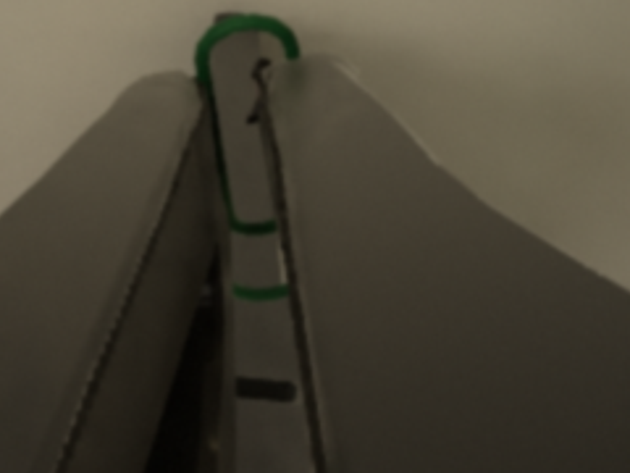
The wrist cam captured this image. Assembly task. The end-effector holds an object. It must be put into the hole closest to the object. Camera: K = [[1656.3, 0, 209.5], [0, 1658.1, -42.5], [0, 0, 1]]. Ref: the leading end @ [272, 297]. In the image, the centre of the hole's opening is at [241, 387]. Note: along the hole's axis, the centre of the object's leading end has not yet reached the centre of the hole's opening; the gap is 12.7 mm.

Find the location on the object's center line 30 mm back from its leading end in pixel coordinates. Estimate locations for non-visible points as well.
[235, 33]

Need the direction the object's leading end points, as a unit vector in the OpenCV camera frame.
[0.11, 0.71, 0.69]

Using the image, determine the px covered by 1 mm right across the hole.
12.1

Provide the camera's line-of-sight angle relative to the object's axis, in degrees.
34.4°

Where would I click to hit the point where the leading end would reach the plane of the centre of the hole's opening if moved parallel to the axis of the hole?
[249, 405]

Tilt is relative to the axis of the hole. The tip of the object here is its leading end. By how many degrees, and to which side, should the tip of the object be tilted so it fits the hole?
11.6° to the left

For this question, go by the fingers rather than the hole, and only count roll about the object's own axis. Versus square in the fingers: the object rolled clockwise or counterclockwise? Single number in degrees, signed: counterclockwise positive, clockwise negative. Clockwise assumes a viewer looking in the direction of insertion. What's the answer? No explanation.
6.2

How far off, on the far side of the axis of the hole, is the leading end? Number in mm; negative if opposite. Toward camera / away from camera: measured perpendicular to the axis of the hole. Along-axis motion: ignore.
-1.6

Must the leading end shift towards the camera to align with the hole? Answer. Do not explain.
No

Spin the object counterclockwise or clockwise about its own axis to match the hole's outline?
Clockwise

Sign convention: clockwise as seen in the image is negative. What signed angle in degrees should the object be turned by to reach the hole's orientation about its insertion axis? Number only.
-7.7

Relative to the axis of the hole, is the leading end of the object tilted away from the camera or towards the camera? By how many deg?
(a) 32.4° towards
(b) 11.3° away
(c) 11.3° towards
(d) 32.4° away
b

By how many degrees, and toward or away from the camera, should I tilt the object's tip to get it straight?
11.3 degrees, toward the camera.
